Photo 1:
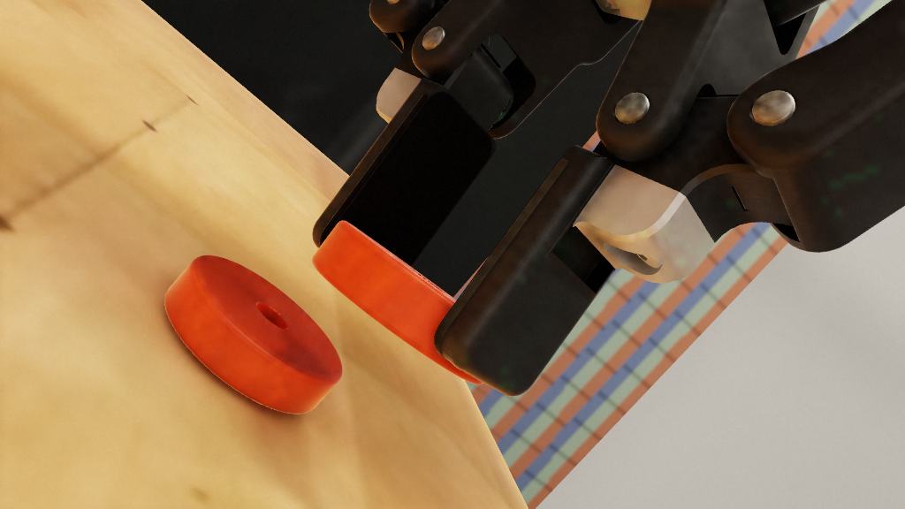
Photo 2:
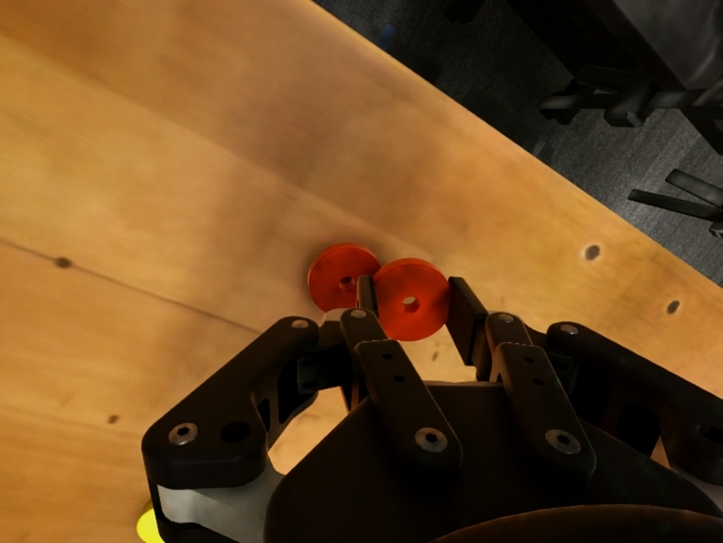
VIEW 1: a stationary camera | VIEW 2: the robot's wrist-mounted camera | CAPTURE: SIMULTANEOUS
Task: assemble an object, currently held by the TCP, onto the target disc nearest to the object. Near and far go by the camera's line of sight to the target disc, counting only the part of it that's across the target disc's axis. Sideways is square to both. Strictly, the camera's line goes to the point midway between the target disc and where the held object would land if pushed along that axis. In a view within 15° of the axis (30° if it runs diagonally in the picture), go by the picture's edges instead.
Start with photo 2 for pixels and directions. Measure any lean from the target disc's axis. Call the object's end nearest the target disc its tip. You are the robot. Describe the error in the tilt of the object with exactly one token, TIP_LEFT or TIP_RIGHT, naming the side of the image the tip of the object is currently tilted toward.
TIP_RIGHT

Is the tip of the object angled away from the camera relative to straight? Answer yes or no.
yes

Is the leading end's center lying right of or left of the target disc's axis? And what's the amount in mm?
Right, 22.4 mm

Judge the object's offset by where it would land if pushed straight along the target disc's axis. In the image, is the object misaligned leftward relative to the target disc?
No

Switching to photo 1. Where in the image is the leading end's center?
(396, 323)

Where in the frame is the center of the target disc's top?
(272, 315)

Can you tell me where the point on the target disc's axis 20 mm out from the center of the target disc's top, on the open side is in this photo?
(338, 240)

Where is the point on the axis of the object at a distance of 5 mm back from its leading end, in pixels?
(413, 299)

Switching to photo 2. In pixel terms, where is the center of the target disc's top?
(347, 284)

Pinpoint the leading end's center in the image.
(407, 295)

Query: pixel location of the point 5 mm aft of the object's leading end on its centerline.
(409, 300)

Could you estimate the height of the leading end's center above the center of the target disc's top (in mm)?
18.7 mm

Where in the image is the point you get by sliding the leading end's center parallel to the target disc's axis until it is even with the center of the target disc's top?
(396, 279)

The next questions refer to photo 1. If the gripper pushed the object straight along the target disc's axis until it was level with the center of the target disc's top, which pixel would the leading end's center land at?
(326, 400)
